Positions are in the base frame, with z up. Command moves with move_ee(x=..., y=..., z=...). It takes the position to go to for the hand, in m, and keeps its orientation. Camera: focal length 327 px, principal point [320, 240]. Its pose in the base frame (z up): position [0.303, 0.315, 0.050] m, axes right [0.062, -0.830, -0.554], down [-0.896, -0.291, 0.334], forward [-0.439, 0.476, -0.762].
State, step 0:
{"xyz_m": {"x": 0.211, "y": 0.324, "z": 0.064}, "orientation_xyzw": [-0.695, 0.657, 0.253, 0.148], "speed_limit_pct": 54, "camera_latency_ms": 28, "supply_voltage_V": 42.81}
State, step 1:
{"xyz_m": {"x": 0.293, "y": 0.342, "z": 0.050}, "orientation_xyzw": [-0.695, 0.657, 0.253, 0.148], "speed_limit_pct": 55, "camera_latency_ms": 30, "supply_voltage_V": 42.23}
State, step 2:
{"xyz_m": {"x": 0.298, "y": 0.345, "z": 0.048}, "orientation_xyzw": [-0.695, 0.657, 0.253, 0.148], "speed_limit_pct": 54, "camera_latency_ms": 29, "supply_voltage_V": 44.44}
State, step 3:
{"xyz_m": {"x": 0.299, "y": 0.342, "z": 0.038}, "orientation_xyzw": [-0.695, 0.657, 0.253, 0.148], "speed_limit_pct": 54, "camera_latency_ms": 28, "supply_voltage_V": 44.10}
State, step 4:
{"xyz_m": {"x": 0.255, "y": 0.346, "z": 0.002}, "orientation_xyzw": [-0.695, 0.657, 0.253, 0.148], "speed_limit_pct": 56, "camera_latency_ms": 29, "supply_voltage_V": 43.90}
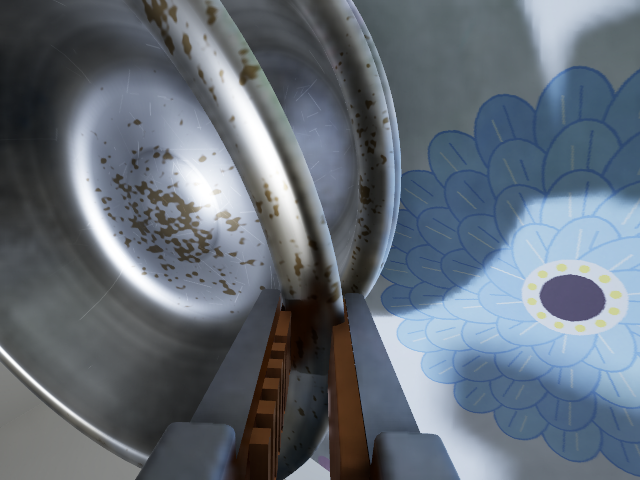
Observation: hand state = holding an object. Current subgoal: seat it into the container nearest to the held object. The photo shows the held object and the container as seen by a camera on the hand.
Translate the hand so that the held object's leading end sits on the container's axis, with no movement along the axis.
move_ee(x=0.265, y=0.352, z=0.002)
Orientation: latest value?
[-0.695, 0.657, 0.253, 0.148]
